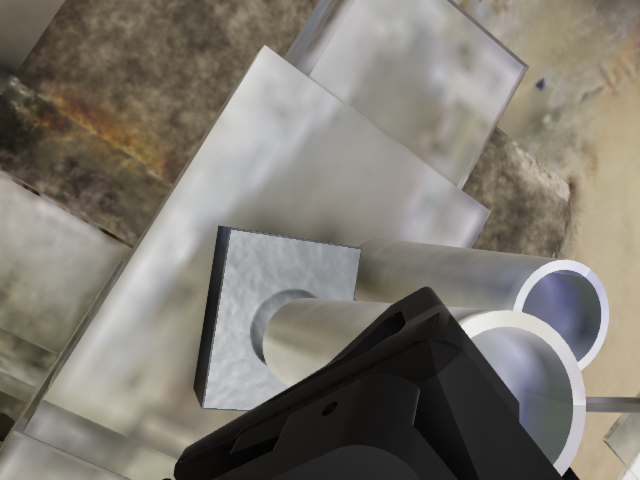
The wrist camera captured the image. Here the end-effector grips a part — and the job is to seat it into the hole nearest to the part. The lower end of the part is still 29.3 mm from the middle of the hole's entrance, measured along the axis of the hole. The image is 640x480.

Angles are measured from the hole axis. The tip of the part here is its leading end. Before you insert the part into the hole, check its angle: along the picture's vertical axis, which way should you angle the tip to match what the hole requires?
Up

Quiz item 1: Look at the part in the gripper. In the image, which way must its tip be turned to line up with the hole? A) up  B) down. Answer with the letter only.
A

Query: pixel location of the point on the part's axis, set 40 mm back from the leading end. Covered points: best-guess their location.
(332, 351)

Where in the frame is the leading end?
(306, 343)

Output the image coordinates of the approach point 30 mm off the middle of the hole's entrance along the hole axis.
(307, 342)

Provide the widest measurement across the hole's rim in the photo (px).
85 px

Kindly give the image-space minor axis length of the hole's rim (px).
79 px

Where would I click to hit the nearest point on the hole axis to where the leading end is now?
(307, 341)

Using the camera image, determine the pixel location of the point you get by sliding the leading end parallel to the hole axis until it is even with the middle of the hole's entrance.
(290, 331)

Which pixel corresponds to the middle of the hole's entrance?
(291, 330)

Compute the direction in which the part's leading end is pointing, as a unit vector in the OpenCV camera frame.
[-0.31, 0.08, 0.95]
